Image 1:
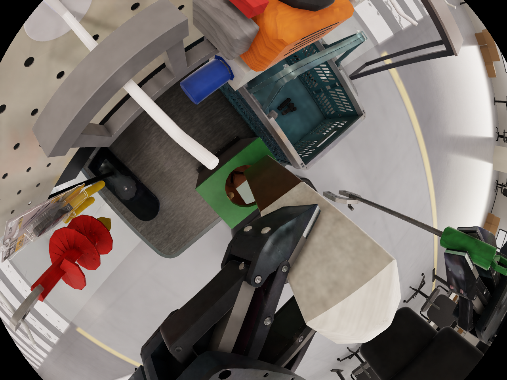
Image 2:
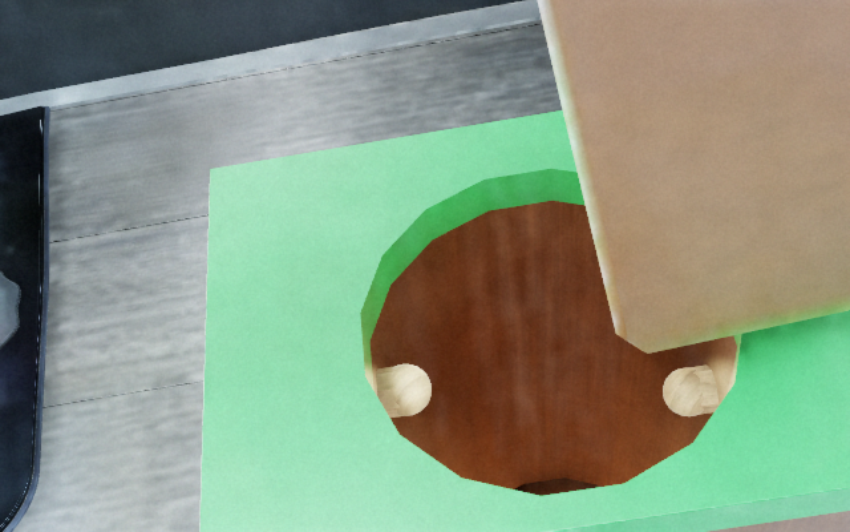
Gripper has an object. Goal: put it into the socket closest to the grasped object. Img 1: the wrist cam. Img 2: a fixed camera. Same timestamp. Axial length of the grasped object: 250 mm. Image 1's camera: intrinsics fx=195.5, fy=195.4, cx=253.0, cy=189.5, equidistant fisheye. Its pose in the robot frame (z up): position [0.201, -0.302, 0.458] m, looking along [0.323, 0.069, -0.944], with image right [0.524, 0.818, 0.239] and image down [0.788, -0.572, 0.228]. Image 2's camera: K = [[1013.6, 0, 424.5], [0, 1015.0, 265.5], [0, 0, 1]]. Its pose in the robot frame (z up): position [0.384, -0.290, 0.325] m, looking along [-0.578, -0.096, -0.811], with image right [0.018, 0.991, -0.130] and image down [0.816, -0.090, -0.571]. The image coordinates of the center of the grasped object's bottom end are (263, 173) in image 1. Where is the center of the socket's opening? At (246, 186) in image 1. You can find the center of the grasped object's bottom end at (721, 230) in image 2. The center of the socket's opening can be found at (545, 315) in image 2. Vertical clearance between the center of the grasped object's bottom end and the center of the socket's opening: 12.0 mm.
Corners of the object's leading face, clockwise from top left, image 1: (244, 170), (265, 155), (280, 176), (260, 190)
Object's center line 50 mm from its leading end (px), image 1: (270, 183)
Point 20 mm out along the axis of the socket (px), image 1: (249, 189)
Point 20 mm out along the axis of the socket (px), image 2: (541, 248)
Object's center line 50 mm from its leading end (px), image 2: (712, 13)
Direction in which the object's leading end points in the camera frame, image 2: [0.26, 0.52, 0.81]
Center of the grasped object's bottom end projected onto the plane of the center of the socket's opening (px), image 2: (714, 270)
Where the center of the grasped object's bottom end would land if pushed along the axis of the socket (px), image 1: (260, 172)
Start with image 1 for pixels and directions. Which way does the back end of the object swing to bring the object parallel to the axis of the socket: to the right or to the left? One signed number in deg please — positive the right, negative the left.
5
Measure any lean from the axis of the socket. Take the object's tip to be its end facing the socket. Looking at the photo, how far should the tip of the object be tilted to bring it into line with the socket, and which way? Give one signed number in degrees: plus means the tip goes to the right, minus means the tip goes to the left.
-5°
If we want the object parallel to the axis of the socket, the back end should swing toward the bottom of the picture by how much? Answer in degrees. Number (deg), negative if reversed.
-6
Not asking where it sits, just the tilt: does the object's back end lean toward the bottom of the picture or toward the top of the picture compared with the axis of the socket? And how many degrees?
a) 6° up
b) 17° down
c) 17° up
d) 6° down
d
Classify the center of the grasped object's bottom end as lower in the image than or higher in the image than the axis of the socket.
Higher
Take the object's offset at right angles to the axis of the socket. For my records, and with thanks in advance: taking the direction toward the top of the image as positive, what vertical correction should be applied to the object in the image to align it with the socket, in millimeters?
-21.6 mm
